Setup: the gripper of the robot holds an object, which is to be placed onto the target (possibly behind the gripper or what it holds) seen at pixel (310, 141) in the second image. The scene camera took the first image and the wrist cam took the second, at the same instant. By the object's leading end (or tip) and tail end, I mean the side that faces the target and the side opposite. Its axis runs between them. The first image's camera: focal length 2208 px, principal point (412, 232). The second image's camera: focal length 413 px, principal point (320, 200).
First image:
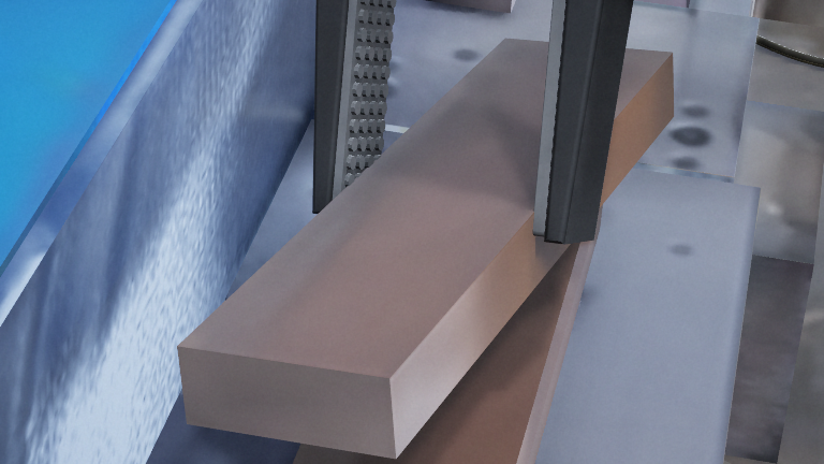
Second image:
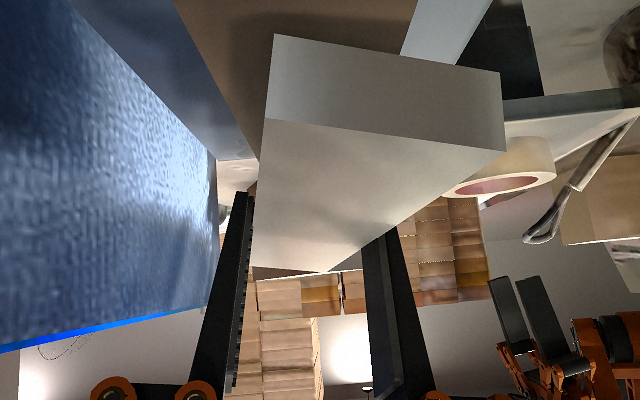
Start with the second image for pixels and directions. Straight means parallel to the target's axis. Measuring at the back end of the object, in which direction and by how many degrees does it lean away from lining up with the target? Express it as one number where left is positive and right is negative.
+8.6°
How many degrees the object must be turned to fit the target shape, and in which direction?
10.8° counterclockwise
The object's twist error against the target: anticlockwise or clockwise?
The twist error is clockwise.
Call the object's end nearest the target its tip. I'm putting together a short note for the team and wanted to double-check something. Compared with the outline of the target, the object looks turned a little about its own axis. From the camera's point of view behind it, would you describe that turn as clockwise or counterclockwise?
Clockwise
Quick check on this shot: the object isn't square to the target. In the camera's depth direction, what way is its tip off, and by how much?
Away from the camera, 7.2°
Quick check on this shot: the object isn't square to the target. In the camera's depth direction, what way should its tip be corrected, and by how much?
Toward the camera, 7.2°
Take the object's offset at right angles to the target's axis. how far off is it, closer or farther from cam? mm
farther, 12 mm
